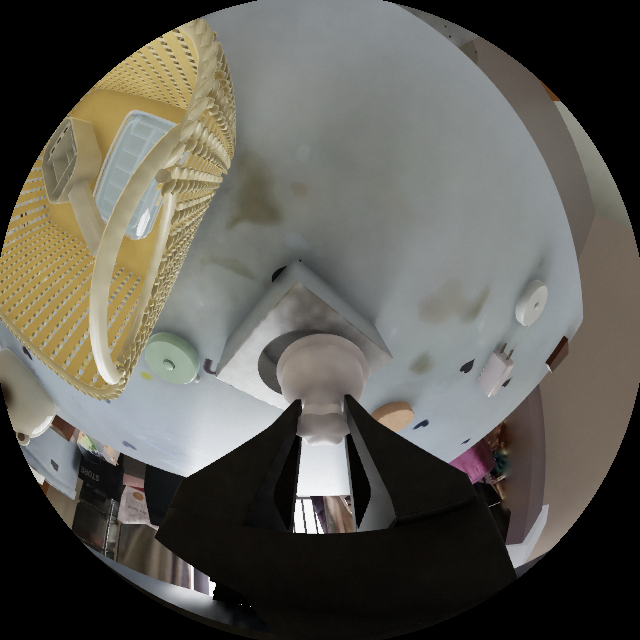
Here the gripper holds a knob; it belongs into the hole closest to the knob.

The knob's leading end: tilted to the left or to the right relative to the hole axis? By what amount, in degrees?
right, 7 deg
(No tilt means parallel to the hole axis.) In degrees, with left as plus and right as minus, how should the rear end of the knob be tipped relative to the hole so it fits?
-7°
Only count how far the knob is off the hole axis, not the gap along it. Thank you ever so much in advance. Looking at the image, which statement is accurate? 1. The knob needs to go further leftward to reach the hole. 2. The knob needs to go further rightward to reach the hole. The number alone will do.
1
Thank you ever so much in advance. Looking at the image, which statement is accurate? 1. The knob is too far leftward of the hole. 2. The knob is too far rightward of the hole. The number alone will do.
2
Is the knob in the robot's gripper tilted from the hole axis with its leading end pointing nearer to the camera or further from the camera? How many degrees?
further, 9 deg
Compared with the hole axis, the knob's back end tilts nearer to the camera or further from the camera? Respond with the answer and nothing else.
nearer
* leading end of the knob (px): (322, 373)
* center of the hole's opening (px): (305, 368)
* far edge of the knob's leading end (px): (326, 404)
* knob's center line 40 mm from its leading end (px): (322, 427)
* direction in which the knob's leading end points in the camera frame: [0.01, -0.41, 0.91]
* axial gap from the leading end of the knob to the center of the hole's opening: 5.8 mm
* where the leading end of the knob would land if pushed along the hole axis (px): (321, 366)
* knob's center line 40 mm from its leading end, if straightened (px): (334, 433)
